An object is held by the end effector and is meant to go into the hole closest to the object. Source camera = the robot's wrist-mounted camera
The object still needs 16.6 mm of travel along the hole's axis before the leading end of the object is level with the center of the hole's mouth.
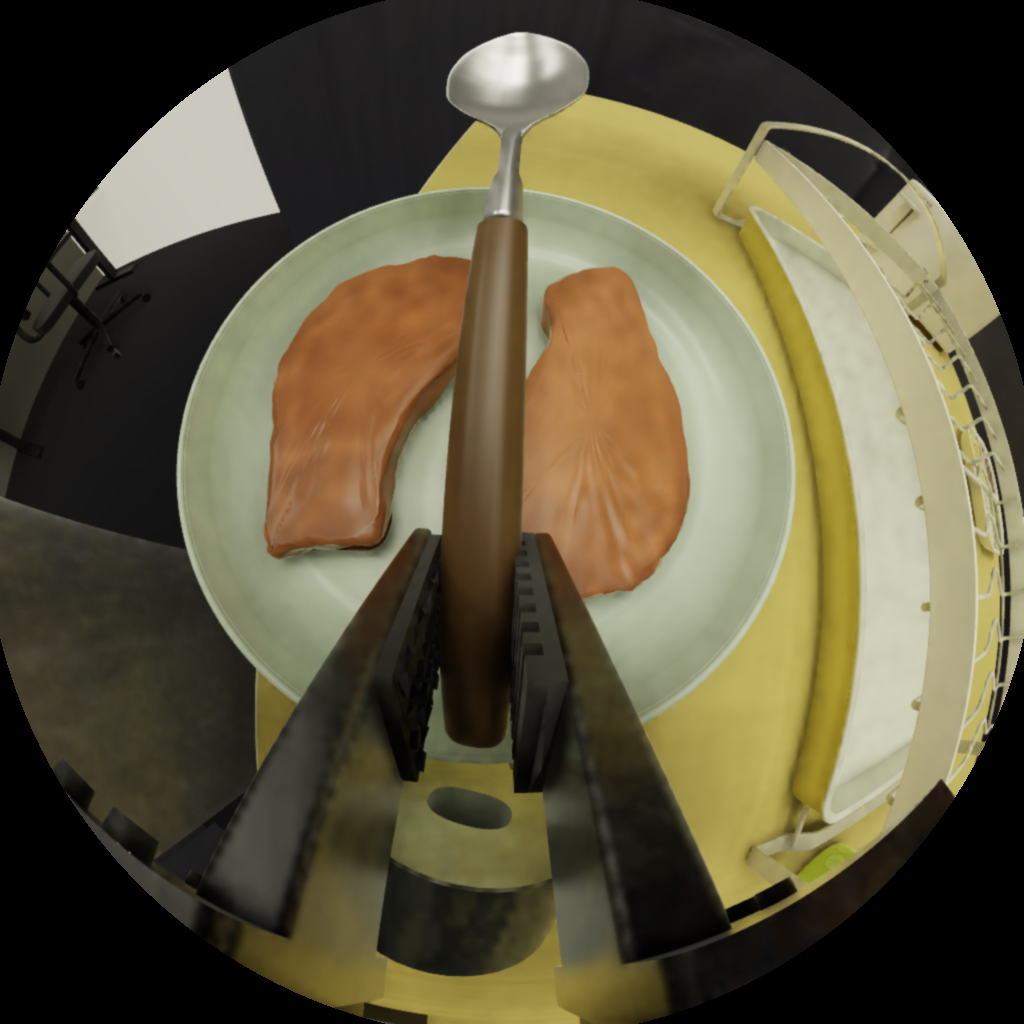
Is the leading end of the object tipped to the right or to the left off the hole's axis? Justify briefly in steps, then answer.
Leading end at (476, 738)
50 mm back along its center line: (483, 498)
If it were straight, that would be at (529, 512)
The difference has a component of 40.6 px to the left
At about 5.28 px/mm, that's 40.6 / 5.28 = 7.7 mm
Its tail end leans asin(7.7 / 50) = 9° that way, so its leading end points to the right
Answer: right
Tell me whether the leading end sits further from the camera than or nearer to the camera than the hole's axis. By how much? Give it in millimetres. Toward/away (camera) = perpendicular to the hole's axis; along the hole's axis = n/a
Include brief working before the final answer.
Leading end at (476, 738), hole at (470, 807)
Gap along the axis ≈ 16.6 mm
Pushed straight in, it lands at (460, 799)
Its miss has a component of 5.2 px further from the camera
Scale that way ≈ 2.24 px/mm
Offset = 5.2 / 2.24 = 2.3 mm
Answer: further, 2.3 mm
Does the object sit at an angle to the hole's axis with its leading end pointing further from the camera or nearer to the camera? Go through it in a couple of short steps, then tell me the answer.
If it were straight, the object would be seen about 68° from end-on
It's seen about 47° from end-on
Its tail end leans 68 - 47 = 21° nearer to the camera, so its leading end points further from the camera
Answer: further
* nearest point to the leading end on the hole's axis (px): (486, 744)
